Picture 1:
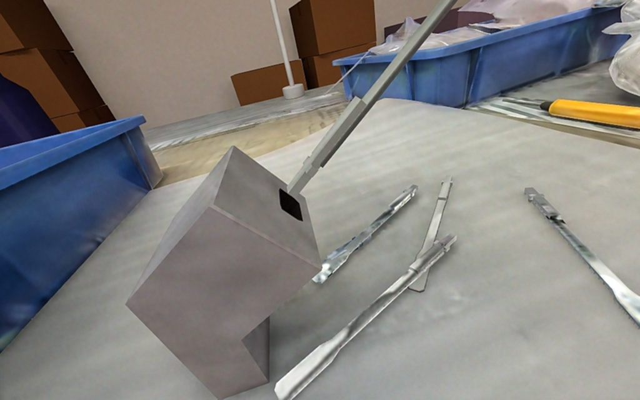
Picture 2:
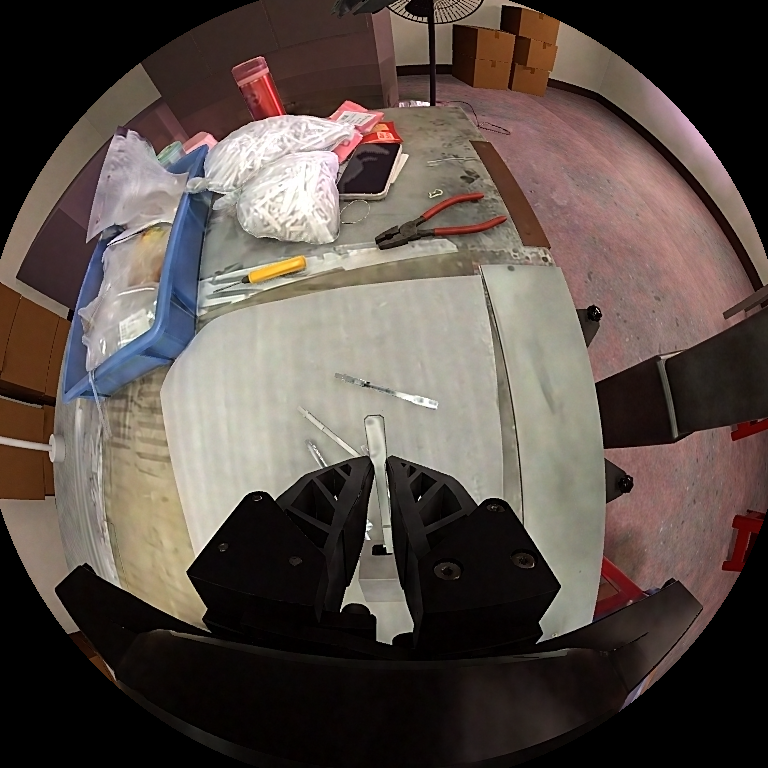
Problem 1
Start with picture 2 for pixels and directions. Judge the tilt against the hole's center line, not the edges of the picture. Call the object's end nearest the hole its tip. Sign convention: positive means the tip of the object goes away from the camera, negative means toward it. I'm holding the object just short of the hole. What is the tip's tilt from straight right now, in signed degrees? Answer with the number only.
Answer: 6

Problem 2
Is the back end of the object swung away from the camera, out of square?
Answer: No

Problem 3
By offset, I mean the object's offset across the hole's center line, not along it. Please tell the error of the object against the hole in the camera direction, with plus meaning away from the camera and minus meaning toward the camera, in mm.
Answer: -6 mm

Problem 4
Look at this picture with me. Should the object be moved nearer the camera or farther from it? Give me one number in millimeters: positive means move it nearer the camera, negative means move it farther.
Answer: -6 mm

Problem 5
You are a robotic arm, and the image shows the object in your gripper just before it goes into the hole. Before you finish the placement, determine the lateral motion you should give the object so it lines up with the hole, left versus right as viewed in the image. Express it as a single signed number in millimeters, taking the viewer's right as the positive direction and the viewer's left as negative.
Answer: -5 mm
